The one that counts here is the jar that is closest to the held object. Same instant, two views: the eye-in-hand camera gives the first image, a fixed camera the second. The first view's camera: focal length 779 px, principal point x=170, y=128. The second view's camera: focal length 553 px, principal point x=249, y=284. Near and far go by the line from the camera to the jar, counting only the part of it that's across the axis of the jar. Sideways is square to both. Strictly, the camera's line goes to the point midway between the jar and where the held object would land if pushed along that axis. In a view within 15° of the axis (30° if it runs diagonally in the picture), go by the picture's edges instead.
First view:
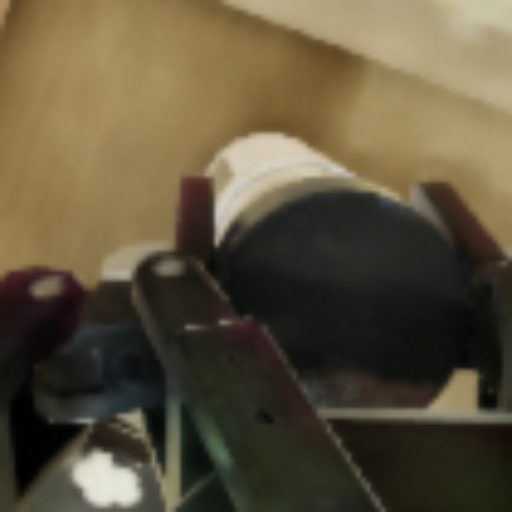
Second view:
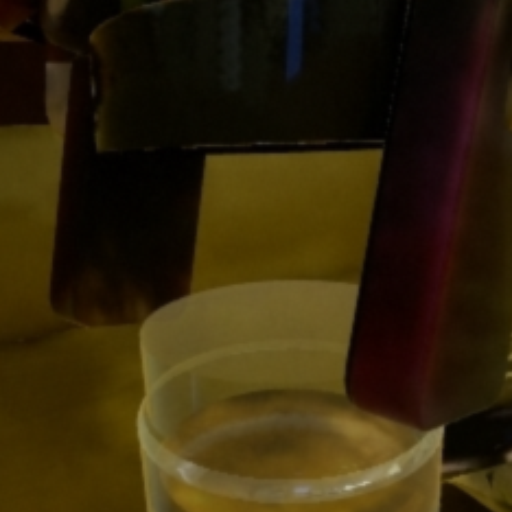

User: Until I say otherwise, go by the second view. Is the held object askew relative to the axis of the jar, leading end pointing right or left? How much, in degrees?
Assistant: 0°

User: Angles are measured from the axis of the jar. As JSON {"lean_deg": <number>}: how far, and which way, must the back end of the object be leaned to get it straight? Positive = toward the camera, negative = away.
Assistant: {"lean_deg": 5}

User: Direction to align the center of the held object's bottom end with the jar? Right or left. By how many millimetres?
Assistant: Left, 0.1 mm
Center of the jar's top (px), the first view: x=309, y=266
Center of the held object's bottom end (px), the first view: x=325, y=294
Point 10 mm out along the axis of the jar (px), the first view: x=317, y=278
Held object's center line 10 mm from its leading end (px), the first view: x=338, y=315
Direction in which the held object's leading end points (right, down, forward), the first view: [-0.01, -0.14, 0.99]
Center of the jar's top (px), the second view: x=284, y=317
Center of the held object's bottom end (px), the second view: x=281, y=149
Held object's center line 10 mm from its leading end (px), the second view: x=280, y=64
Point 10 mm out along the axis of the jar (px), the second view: x=283, y=245
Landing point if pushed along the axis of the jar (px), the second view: x=285, y=318
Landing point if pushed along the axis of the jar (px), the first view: x=308, y=265
